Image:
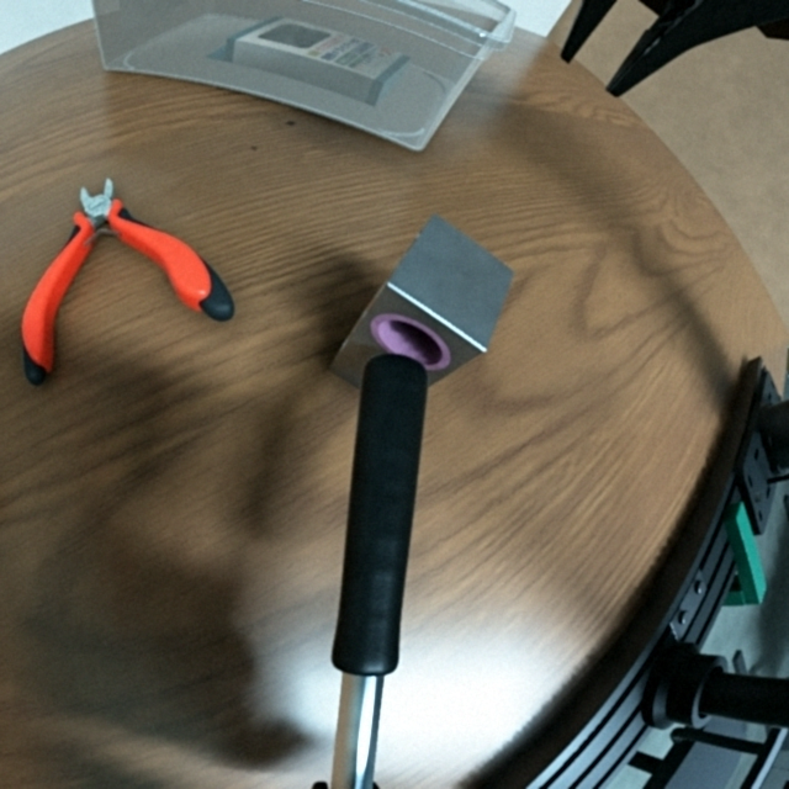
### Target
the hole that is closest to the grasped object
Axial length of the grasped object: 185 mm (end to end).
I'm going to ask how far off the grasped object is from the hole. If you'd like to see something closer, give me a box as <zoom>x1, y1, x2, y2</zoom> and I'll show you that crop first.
<zoom>130, 190, 490, 550</zoom>
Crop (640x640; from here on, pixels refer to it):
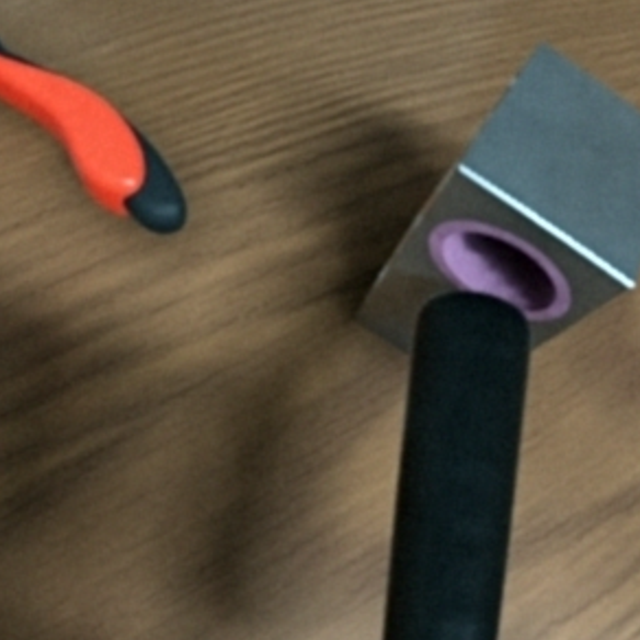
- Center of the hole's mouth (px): (498,273)
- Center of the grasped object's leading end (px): (476,307)
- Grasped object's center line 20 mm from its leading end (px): (463,421)
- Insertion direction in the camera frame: [0.41, -0.81, 0.43]
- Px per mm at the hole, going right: 5.9
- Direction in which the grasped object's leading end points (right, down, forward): [0.10, -0.89, 0.44]
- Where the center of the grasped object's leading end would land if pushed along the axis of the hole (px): (494,272)

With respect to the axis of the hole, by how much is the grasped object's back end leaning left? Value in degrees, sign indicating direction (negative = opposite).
-18.2

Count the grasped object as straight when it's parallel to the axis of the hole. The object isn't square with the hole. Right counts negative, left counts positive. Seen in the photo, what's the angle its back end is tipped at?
-18.2°
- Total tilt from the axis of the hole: 18.3 degrees
